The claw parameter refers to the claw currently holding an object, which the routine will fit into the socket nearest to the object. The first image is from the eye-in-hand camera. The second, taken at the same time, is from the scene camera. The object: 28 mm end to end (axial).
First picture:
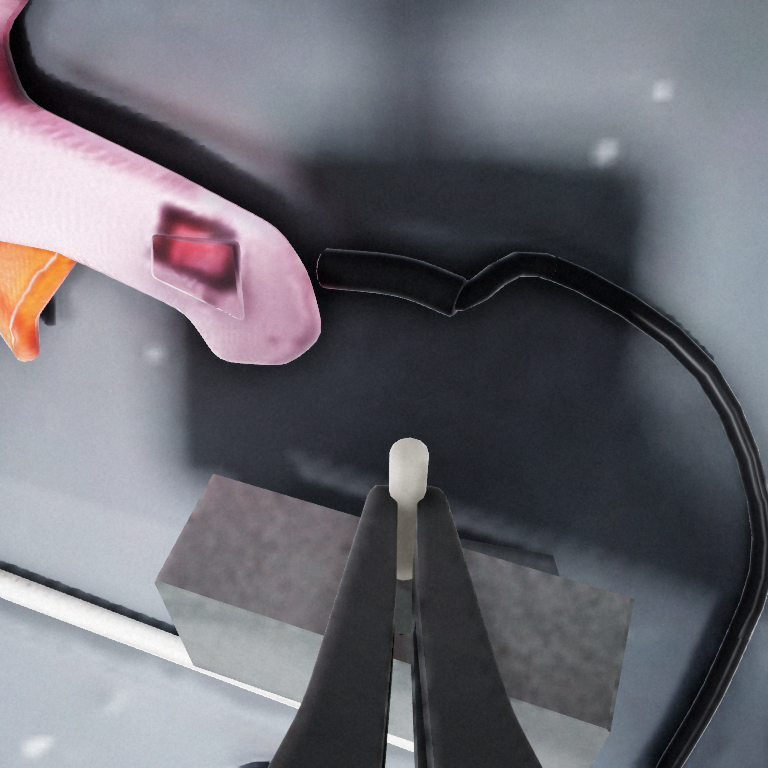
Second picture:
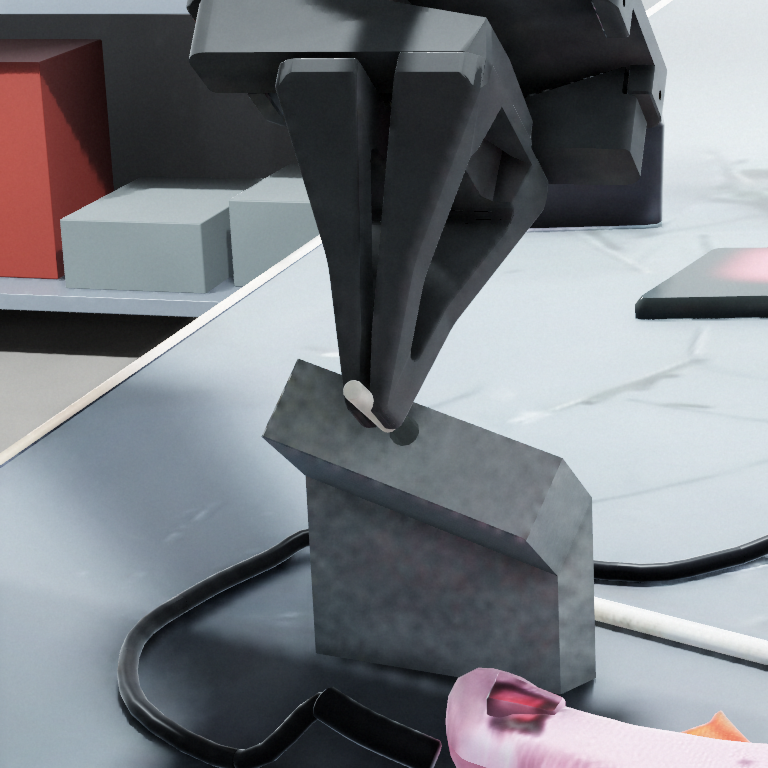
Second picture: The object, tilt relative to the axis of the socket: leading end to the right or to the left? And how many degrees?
Right, 1 degree

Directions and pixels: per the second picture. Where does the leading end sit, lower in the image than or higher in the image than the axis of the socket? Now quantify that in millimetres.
Lower, 1.6 mm

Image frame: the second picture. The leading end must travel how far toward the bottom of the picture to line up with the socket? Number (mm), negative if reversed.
-1.6

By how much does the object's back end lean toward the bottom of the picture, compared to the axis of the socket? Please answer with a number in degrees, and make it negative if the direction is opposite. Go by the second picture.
1

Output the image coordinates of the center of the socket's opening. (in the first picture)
(401, 611)

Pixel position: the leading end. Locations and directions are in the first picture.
(403, 567)

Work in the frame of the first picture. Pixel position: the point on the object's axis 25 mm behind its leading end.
(408, 465)

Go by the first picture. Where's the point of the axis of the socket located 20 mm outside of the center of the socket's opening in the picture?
(402, 547)

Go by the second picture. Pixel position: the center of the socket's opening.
(404, 431)

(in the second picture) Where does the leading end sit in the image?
(389, 423)

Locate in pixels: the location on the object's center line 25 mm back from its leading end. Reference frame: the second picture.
(356, 393)

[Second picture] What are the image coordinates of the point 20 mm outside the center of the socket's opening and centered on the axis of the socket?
(380, 405)

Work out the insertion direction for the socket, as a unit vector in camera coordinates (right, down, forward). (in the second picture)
[0.27, 0.30, 0.91]

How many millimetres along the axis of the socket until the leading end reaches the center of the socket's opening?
11.3 mm

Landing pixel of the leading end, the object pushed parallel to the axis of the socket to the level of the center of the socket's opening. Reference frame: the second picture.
(402, 437)

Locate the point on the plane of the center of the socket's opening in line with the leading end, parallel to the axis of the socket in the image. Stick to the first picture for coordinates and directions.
(403, 601)
